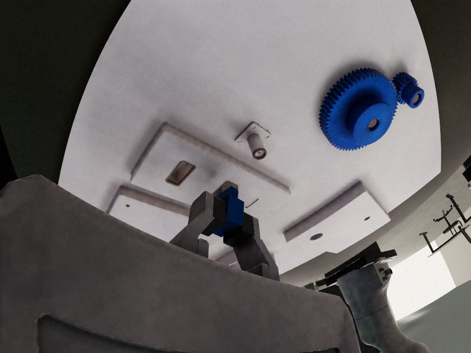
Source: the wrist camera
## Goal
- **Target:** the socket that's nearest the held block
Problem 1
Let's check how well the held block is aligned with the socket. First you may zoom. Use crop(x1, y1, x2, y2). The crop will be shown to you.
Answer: crop(180, 130, 290, 240)
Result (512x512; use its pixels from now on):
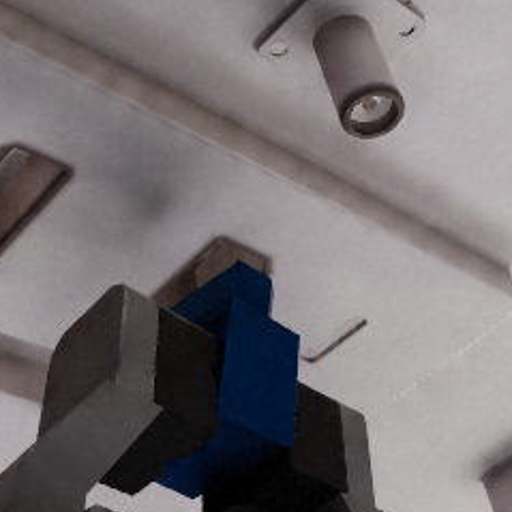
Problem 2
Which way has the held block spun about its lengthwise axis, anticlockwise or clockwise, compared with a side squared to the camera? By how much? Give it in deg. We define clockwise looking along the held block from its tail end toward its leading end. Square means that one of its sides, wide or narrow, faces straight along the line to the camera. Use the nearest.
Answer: clockwise, 34°
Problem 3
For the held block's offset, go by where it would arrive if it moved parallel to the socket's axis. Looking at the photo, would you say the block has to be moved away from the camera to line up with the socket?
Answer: Yes
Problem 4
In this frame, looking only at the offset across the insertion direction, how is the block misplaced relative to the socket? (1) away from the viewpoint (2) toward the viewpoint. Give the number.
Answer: 2
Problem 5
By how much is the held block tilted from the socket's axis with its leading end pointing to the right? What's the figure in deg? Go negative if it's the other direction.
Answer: 14
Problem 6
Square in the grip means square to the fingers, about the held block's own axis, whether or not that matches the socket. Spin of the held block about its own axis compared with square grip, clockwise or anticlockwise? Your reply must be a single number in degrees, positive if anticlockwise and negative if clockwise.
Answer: 0
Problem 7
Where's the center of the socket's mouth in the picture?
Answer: (207, 290)
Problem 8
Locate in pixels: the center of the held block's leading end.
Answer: (223, 298)
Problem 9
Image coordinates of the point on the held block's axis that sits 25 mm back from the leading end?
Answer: (203, 454)
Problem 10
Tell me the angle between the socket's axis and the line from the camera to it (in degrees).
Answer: 52°
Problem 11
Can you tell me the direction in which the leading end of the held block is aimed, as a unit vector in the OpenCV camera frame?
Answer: [0.08, -0.74, 0.66]
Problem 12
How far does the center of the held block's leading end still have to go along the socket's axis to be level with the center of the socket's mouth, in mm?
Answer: 10.9 mm
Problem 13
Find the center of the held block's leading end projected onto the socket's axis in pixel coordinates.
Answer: (217, 346)
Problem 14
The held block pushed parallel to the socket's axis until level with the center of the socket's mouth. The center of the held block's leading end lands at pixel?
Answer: (212, 240)
